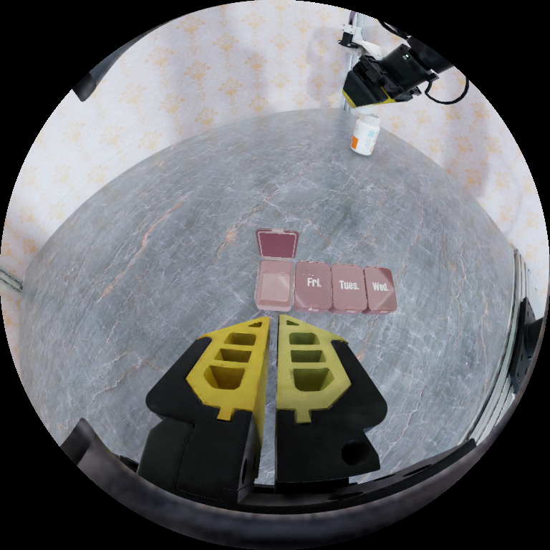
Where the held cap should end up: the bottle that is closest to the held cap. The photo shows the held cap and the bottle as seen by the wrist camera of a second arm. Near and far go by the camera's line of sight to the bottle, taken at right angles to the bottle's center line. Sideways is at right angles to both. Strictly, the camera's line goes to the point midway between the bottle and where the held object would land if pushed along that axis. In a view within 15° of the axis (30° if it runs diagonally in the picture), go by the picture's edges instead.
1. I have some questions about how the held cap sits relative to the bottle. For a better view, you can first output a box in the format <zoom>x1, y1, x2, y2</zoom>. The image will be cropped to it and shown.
<zoom>320, 50, 420, 150</zoom>
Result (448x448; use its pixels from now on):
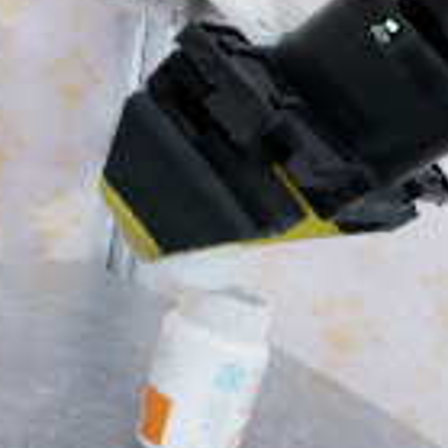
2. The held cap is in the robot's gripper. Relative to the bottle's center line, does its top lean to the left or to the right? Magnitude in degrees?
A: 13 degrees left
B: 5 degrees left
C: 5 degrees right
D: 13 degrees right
D
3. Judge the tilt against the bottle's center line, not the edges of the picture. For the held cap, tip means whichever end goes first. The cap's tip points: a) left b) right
a
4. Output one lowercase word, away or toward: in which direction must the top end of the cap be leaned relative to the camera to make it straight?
away
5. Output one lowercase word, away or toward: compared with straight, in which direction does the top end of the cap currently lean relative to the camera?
toward
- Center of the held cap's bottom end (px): (179, 256)
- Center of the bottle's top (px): (230, 289)
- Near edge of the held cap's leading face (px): (169, 275)
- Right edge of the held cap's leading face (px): (228, 283)
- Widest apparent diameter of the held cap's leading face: 112 px
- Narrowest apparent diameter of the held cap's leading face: 40 px
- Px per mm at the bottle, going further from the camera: 0.4
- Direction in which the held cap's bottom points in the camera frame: [-0.09, 0.11, 0.99]
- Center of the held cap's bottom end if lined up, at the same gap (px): (234, 271)
